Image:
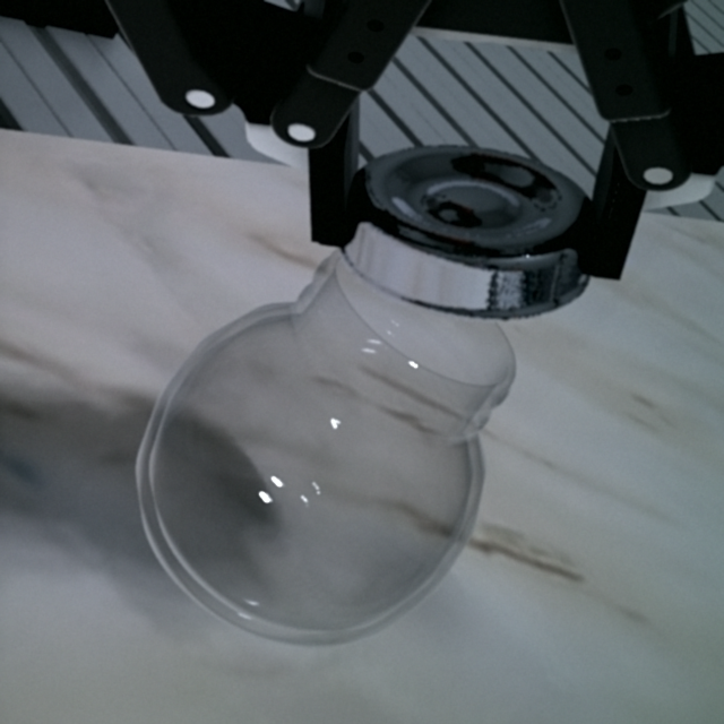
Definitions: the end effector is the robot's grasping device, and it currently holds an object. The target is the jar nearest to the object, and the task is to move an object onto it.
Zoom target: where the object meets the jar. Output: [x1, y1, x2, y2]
[240, 90, 640, 490]
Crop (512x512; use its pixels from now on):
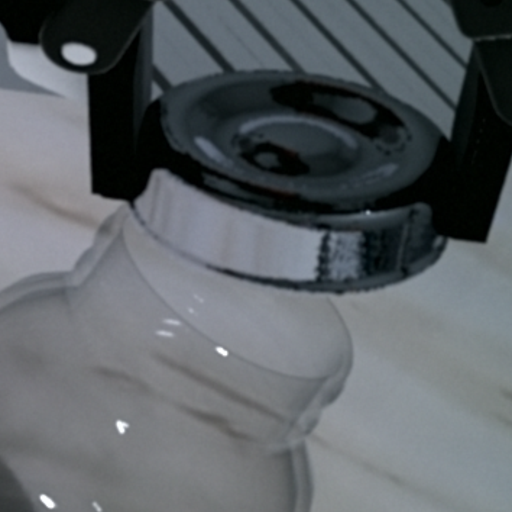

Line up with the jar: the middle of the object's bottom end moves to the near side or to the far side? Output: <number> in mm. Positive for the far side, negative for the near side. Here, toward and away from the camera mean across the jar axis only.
0.1

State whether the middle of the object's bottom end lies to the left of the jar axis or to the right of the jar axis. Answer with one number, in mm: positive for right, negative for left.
-0.2

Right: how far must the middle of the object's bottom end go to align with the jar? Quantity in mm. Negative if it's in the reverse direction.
0.2

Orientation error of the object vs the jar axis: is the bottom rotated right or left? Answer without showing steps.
Right

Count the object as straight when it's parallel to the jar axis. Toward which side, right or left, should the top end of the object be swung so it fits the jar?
right

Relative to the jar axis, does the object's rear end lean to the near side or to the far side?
Near side

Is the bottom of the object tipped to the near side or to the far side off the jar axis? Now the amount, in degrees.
Far side, 9 deg
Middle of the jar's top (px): (237, 286)
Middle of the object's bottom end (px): (287, 213)
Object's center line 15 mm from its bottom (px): (299, 130)
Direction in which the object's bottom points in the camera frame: [-0.09, 0.84, 0.54]
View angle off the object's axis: 62 deg
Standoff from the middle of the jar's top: 15.9 mm
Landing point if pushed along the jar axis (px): (235, 285)
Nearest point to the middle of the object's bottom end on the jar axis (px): (288, 213)
